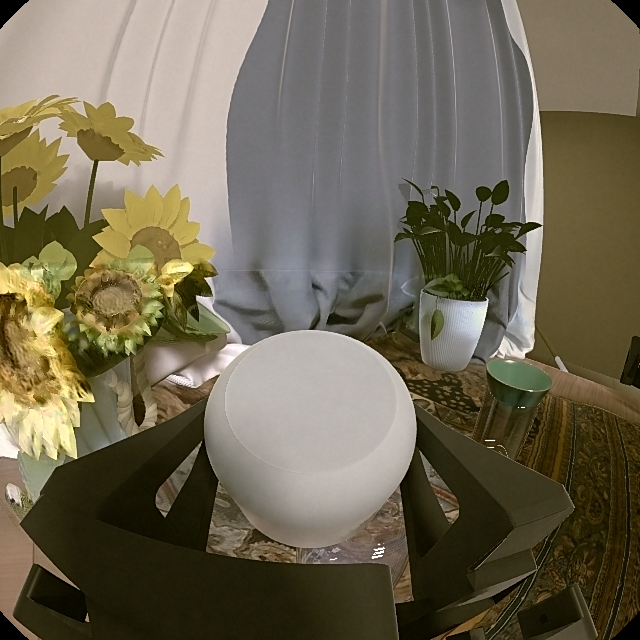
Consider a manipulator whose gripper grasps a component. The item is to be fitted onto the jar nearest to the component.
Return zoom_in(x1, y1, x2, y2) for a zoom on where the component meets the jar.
zoom_in(110, 240, 460, 590)
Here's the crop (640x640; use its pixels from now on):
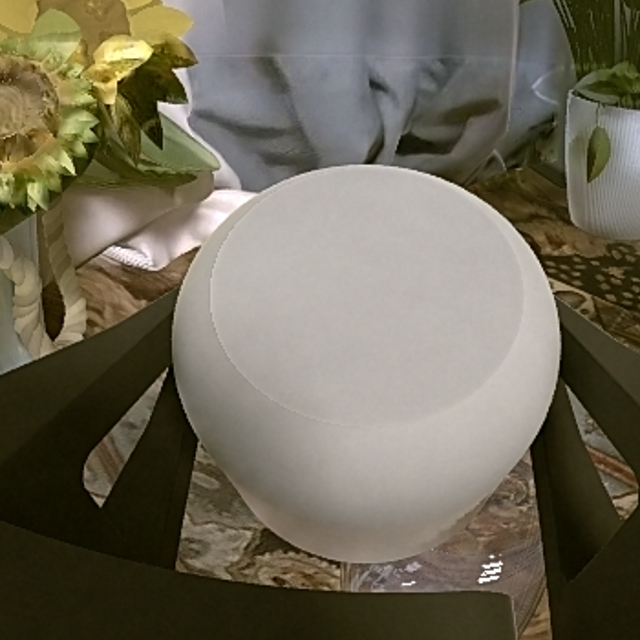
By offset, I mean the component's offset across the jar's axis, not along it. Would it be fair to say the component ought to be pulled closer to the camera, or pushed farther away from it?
pushed
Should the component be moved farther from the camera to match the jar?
Yes
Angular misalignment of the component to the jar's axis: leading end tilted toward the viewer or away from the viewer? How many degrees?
25 deg away
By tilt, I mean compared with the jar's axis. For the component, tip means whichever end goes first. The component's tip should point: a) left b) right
b
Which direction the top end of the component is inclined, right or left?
It is inclined to the right.
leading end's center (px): (365, 426)
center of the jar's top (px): (466, 476)
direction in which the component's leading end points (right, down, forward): [-0.03, 0.75, 0.66]
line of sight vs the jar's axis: 40 deg
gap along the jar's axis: 24 mm
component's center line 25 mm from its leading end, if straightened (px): (367, 350)
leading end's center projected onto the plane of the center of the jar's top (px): (363, 483)
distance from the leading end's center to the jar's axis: 29 mm
